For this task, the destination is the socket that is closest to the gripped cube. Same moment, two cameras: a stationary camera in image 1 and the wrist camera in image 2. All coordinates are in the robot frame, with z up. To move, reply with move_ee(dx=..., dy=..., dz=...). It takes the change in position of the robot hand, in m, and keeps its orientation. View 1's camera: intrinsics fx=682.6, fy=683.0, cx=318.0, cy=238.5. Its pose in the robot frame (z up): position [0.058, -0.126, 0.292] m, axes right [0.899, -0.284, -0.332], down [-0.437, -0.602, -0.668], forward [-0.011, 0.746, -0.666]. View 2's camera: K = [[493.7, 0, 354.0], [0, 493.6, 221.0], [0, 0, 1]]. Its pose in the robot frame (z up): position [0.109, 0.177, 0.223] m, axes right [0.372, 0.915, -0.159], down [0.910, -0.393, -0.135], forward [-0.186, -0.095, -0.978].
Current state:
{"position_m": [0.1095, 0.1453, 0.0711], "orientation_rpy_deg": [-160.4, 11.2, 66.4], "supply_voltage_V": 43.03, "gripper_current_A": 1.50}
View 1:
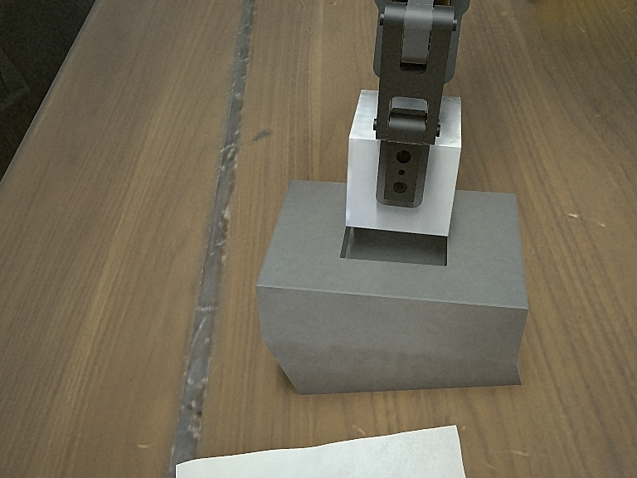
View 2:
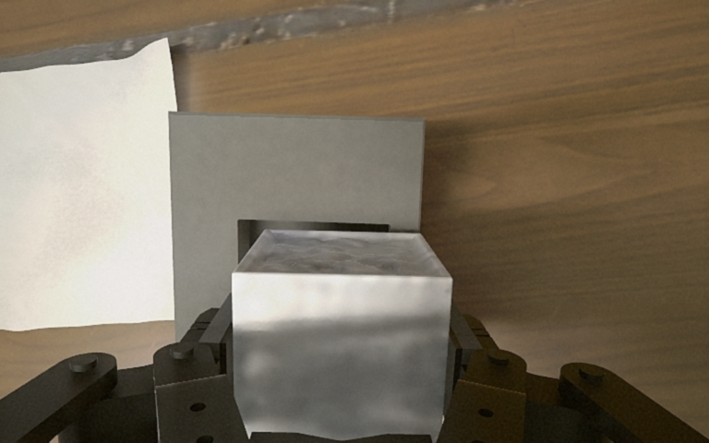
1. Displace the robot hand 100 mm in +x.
move_ee(dx=0.1000, dy=0.0000, dz=0.0000)

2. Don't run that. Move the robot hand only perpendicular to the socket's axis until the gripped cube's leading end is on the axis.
move_ee(dx=-0.0049, dy=-0.0097, dz=0.0016)
